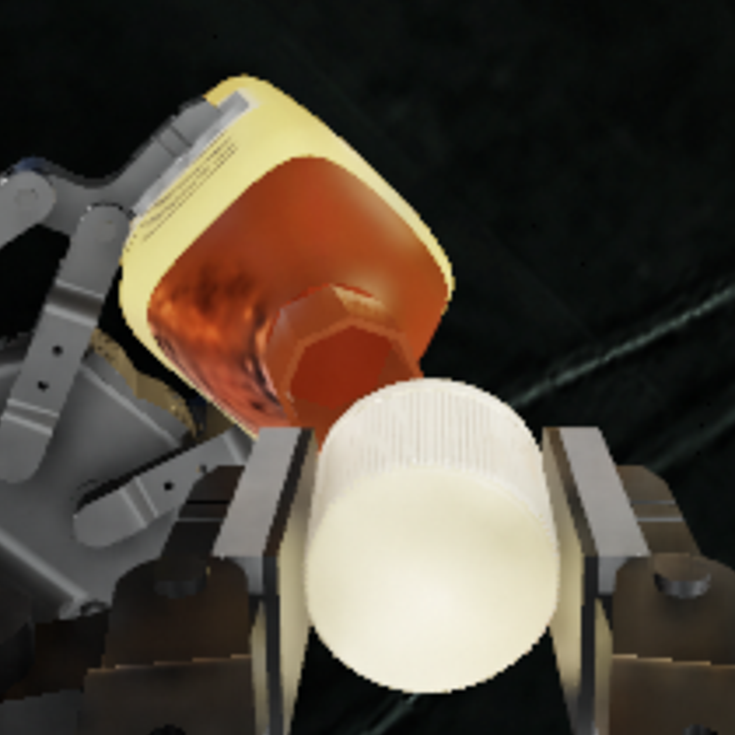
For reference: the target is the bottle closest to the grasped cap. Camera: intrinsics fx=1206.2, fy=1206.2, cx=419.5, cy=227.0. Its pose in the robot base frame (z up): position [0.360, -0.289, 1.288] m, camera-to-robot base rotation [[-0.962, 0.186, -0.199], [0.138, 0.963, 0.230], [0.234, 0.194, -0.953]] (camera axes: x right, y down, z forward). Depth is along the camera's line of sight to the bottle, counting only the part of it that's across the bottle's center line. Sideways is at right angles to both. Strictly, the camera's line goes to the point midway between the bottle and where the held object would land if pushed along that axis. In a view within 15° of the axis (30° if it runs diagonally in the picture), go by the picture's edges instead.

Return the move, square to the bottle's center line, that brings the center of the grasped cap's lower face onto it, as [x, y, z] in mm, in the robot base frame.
[3.7, -1.6, 0.0]
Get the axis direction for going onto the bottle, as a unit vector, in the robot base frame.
[0.00, 0.00, -1.00]
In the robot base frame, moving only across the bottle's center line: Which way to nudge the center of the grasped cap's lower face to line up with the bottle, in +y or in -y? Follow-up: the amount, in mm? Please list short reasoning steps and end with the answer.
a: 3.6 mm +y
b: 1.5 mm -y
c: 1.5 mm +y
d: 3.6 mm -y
Move right ≈ -3.0 mm, along [-0.94, -0.34, 0.00]
Move away from the camera ≈ -2.7 mm, along [-0.34, 0.94, 0.00]
y: -3.0 × -0.34 + -2.7 × 0.94 = -1.5 mm
Answer: b
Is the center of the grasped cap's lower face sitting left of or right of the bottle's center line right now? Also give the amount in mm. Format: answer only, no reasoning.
3.0 mm right
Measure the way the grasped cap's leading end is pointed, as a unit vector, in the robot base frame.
[-0.25, -0.01, -0.97]
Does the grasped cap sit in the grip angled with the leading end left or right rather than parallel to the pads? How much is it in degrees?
0 degrees
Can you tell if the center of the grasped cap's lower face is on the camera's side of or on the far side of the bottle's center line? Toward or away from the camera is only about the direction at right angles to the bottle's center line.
far side
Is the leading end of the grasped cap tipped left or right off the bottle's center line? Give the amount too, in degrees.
14 degrees right
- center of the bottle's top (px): (353, 389)
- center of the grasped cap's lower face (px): (432, 484)
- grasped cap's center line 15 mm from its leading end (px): (432, 540)
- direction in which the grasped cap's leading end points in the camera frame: [0.01, -0.25, 0.97]
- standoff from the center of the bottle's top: 37.3 mm
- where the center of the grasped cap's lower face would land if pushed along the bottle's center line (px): (376, 393)
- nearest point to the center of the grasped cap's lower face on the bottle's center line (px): (404, 480)
